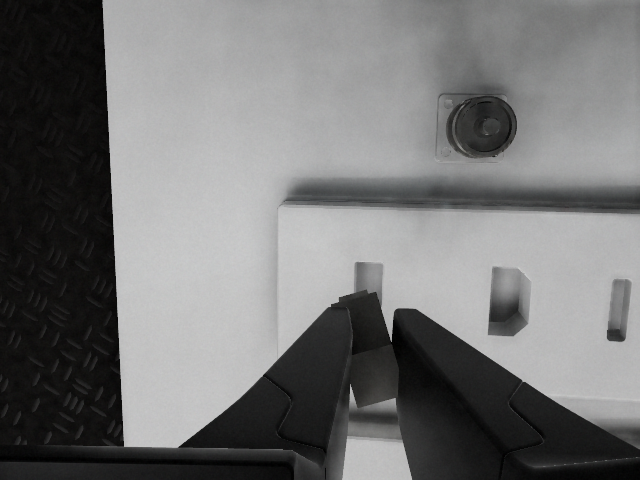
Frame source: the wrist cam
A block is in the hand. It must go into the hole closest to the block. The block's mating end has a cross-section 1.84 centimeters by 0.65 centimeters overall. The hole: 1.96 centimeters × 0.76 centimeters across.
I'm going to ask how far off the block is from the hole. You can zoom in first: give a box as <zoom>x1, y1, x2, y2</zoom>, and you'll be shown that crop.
<zoom>290, 220, 500, 430</zoom>
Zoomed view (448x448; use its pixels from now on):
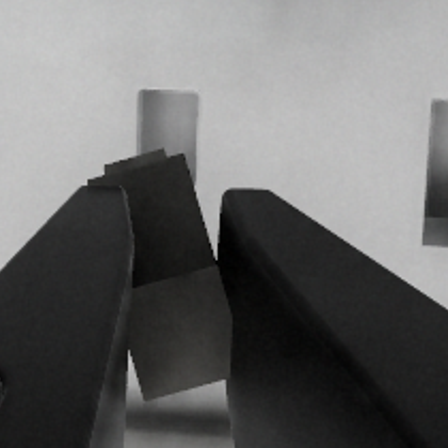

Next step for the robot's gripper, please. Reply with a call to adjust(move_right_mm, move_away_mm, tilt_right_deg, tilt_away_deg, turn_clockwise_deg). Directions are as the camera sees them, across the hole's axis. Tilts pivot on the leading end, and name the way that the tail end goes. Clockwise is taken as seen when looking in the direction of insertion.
adjust(-0.1, -0.1, -6, 2, 17)

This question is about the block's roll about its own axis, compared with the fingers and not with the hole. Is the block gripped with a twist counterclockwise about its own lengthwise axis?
Yes
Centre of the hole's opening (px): [166, 165]
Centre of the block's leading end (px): [157, 240]
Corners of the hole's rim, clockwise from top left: [138, 88], [199, 90], [193, 241], [134, 237]
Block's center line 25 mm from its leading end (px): [179, 330]
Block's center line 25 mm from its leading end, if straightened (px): [146, 338]
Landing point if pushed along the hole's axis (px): [166, 166]
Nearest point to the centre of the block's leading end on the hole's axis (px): [157, 239]
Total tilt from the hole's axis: 7 degrees
